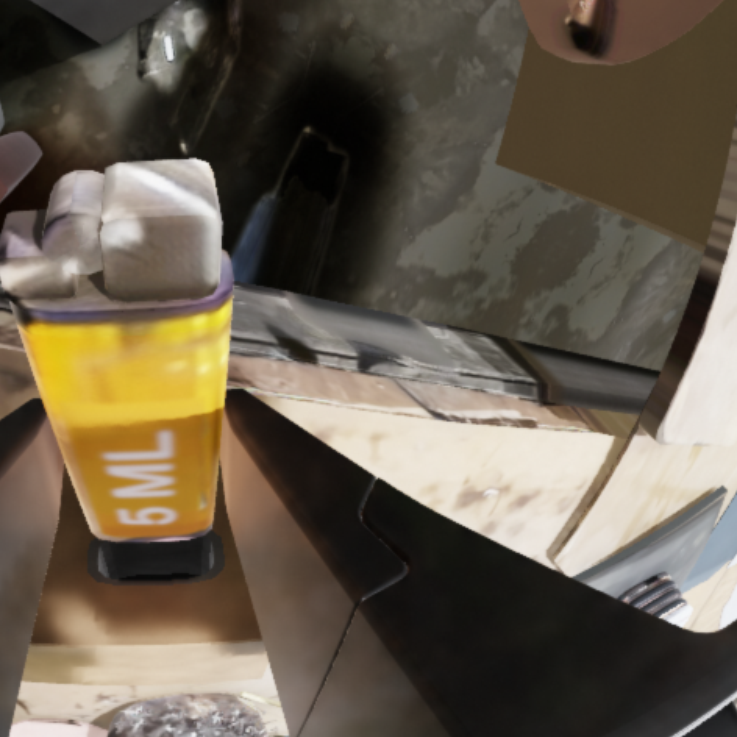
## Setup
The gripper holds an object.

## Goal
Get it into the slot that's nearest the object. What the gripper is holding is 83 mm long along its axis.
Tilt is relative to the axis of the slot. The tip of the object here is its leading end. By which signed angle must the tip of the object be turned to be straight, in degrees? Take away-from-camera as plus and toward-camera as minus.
-7°

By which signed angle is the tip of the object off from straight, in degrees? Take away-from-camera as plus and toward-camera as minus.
+7°

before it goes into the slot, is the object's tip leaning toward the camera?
no
